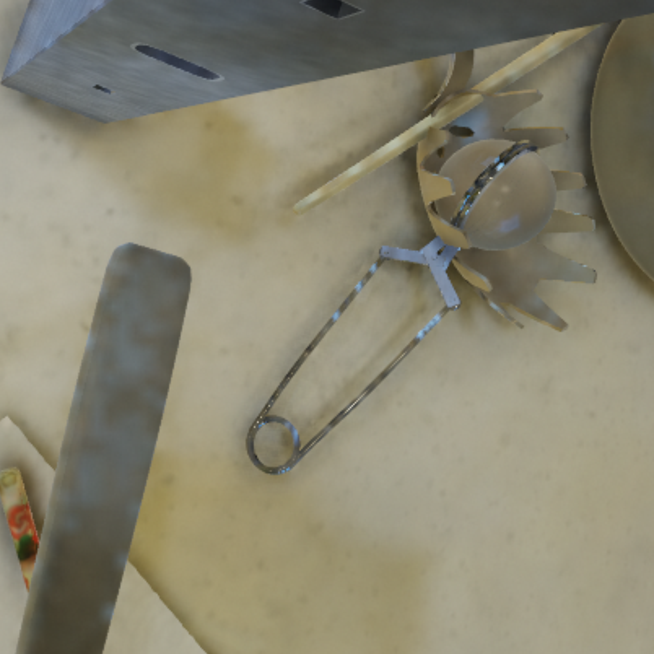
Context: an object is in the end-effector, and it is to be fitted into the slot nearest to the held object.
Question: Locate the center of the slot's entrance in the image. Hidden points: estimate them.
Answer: (177, 62)

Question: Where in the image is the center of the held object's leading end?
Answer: (155, 250)

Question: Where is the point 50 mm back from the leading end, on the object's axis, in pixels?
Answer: (76, 577)

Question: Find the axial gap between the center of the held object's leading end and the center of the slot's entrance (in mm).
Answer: 34 mm

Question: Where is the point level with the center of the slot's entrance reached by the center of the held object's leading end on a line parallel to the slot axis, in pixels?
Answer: (216, 58)

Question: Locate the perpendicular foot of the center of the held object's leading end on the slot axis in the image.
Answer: (120, 238)

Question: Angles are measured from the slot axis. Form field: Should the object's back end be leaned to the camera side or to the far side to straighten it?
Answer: The back end should be leaned 7° to the far side.

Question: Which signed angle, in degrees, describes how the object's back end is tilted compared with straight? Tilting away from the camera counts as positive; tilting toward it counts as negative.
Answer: -7°

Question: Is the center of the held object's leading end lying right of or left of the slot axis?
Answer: right

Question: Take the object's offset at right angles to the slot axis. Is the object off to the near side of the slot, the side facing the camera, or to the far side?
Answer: near

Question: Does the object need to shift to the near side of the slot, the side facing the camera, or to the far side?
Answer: far

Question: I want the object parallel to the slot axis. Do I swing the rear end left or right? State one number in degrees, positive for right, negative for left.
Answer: -4
